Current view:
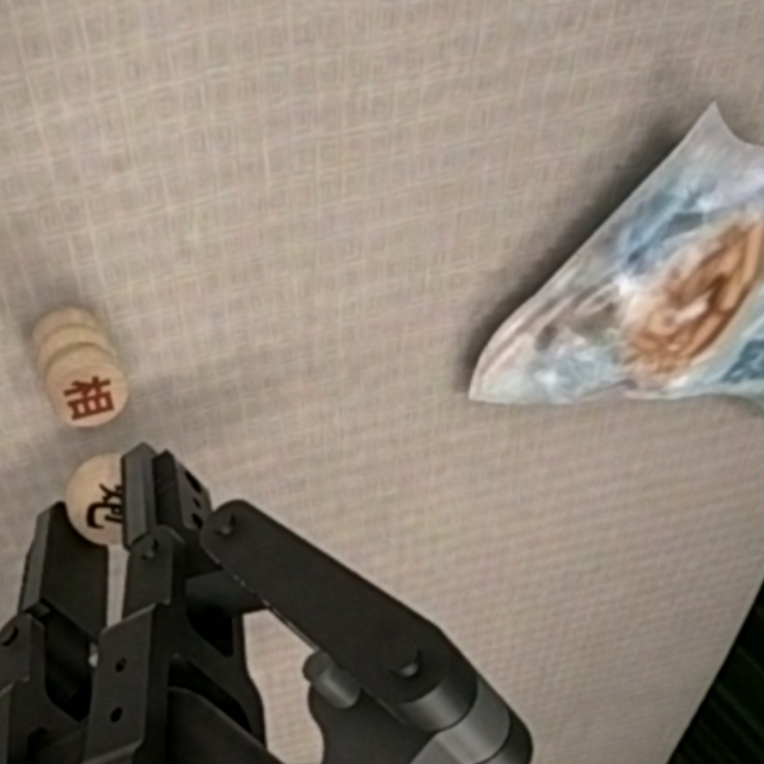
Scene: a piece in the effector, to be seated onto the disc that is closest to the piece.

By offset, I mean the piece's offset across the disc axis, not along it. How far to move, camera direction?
11.8 mm toward the camera.
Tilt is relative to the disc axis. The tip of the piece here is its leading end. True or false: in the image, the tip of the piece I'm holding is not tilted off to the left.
True
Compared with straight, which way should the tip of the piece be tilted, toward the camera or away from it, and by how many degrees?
Toward the camera, 12°
